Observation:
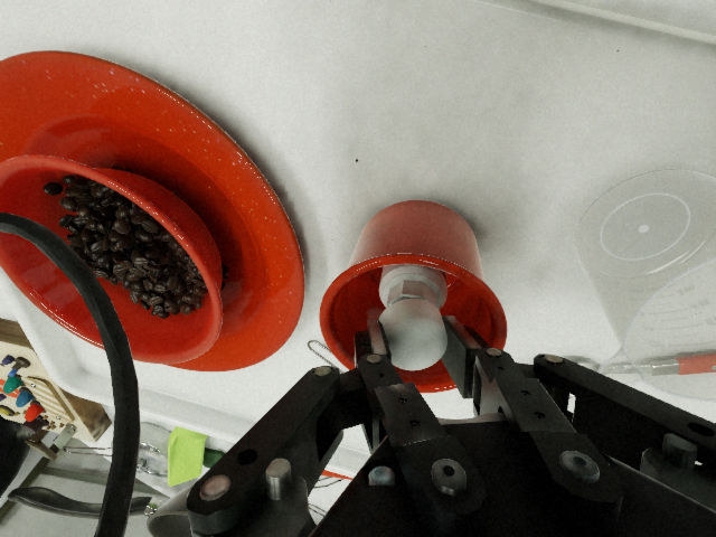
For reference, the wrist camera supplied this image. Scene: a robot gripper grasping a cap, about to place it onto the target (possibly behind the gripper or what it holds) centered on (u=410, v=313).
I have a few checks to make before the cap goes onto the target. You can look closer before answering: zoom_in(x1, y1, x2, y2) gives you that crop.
zoom_in(350, 260, 470, 380)
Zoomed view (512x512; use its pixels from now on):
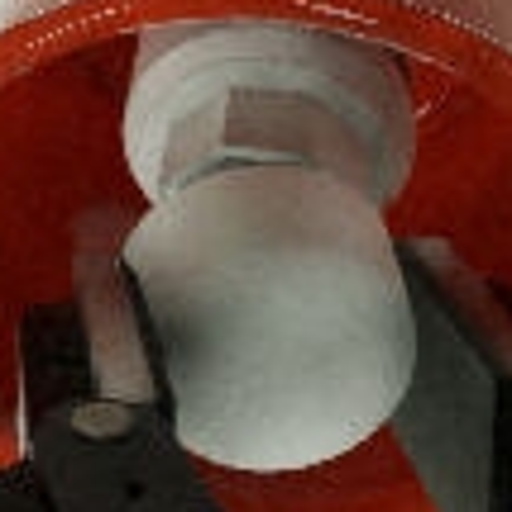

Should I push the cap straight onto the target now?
Not yet. Swing the cap's back end 14.2 deg left and 6.6 deg away from the camera, pivoting on its leading end. Shift the cap 1.6 mm away from the camera. Then slide it straight on.
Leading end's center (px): [253, 282]
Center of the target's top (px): [259, 230]
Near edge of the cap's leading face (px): [260, 164]
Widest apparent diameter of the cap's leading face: 284 px
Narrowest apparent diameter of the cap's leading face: 221 px
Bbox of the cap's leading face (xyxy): [113, 164, 392, 390]
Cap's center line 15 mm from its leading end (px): [281, 369]
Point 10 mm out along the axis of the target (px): [254, 287]
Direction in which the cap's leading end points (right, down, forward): [-0.06, -0.46, 0.88]
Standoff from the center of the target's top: 10.8 mm
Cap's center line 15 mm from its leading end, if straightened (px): [244, 379]
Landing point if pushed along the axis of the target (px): [259, 220]
